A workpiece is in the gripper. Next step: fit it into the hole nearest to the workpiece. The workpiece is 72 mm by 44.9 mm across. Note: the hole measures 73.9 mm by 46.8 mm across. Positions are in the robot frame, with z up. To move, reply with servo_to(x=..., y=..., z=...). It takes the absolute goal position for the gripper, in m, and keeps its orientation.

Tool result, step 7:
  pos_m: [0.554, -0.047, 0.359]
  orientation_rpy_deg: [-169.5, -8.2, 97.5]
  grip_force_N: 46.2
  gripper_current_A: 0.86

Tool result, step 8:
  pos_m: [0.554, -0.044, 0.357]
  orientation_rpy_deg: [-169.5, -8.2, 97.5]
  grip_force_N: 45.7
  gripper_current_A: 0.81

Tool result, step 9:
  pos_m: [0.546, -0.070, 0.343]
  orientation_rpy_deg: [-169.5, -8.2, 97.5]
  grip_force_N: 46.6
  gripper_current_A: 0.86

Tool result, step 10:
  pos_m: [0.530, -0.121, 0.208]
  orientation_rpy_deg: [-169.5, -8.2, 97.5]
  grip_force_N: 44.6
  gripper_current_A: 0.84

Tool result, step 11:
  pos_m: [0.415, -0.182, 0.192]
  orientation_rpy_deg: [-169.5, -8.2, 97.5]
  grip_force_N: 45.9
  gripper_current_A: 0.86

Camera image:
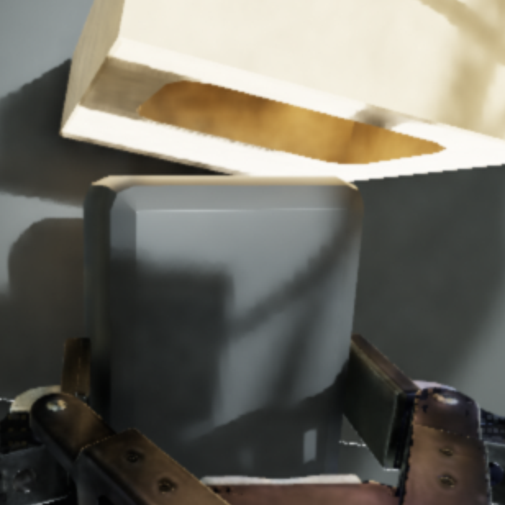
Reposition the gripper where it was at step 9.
servo_to(x=0.546, y=-0.070, z=0.343)
